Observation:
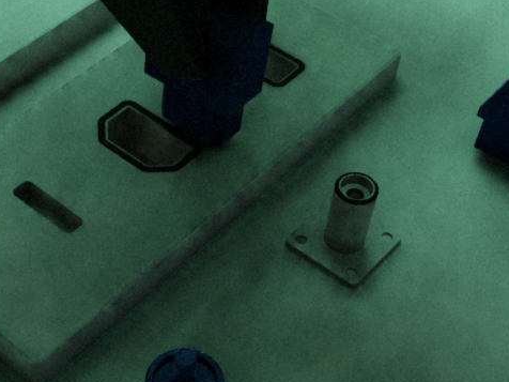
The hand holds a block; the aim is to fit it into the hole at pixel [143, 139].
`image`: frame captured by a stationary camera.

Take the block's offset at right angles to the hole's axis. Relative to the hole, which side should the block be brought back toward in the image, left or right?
Left

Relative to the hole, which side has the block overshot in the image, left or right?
Right

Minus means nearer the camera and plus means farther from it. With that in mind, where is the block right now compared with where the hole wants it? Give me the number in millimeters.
+3.2 mm

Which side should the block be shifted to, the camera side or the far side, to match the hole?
The camera side, 3.2 mm.

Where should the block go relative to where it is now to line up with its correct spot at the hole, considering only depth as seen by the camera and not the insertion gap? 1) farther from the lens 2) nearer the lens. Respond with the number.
2

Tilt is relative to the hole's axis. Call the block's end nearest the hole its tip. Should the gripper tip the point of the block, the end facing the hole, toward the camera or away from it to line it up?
Away from it

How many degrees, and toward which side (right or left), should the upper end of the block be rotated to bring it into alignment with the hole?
4° to the left

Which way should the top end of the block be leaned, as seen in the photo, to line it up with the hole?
Left

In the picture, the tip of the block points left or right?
left
